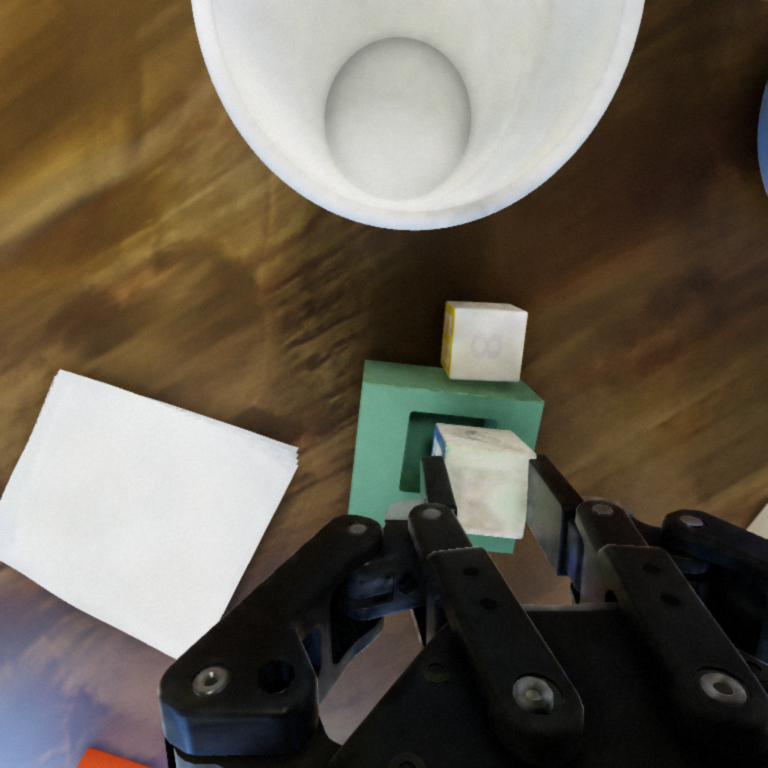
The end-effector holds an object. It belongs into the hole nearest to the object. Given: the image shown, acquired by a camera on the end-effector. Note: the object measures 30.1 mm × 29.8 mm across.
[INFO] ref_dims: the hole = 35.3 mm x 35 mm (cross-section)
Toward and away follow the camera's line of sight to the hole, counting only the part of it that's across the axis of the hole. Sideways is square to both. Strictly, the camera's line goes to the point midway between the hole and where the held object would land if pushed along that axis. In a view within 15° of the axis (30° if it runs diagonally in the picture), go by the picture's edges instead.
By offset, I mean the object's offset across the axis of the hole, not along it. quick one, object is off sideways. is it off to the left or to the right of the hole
to the right

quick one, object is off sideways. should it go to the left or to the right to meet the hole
to the left

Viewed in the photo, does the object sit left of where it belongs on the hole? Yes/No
No

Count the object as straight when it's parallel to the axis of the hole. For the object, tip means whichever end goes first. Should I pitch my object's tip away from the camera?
No.

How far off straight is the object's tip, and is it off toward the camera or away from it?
7°, away from the camera

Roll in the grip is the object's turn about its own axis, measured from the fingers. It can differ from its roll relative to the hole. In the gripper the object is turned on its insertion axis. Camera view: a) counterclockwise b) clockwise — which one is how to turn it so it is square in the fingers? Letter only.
a

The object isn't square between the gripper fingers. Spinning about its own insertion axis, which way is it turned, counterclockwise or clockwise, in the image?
clockwise

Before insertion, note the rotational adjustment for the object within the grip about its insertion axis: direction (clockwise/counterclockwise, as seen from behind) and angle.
Counterclockwise, 7°
